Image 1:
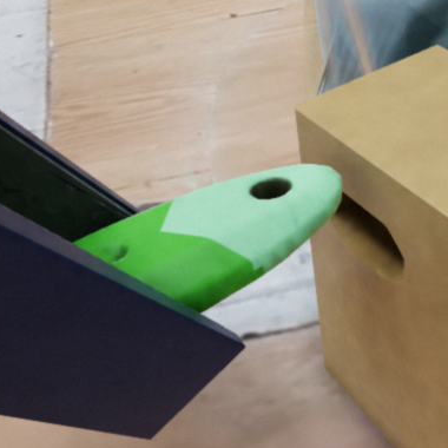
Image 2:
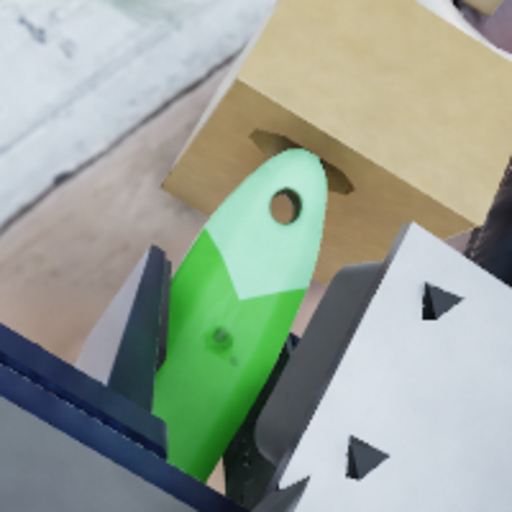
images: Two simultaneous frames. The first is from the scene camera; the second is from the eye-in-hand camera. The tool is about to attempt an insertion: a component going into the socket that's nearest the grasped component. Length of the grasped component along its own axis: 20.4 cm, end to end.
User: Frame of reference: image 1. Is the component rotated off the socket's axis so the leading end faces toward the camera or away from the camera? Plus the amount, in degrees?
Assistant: 0°
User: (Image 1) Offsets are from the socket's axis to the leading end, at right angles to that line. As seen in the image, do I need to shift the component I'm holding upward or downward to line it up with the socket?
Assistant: downward
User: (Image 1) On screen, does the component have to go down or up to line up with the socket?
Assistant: Down
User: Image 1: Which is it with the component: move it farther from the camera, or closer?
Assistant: Move it farther from the camera, 10.0 mm.
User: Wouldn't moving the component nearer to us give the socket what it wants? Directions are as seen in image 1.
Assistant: No
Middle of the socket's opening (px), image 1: (363, 235)
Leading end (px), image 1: (336, 178)
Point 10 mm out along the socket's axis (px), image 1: (328, 254)
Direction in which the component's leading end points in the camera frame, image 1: [0.83, -0.48, 0.29]
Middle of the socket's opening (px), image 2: (302, 162)
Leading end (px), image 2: (308, 154)
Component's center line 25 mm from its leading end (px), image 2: (260, 246)
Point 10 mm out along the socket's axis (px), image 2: (285, 195)
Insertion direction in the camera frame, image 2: [0.45, -0.81, 0.37]
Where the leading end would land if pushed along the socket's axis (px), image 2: (317, 137)
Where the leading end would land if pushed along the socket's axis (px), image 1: (354, 169)
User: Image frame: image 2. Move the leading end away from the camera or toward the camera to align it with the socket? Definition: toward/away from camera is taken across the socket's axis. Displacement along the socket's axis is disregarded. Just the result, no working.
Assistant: Away
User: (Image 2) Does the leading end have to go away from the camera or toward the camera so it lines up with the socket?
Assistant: Away
